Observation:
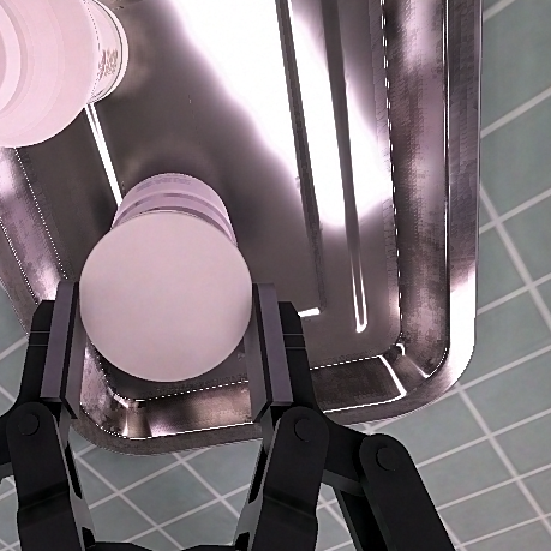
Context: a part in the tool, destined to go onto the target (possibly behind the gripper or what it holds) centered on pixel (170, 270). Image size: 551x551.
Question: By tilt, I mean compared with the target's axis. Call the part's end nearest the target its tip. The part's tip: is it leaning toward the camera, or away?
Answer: away

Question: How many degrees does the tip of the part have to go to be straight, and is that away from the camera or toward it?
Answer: 16°, toward the camera

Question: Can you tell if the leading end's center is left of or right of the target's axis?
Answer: Left

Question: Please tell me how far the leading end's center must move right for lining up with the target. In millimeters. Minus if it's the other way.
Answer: 1.8

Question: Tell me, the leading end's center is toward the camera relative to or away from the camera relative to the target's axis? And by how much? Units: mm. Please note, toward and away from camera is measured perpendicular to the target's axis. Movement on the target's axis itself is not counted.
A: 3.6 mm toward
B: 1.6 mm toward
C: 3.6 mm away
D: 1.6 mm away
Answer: C

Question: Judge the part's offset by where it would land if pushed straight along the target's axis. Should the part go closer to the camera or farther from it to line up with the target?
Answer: Closer

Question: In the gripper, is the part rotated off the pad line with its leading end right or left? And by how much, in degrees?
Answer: 0°

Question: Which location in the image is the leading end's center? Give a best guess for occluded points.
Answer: (164, 291)

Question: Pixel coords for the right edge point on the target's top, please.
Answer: (238, 271)

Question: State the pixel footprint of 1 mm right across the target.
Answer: 3.0

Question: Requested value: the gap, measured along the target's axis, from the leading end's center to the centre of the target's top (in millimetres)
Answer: 8.7 mm

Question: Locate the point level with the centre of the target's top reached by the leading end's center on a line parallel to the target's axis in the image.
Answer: (165, 279)

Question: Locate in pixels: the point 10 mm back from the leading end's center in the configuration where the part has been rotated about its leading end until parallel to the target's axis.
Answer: (164, 307)
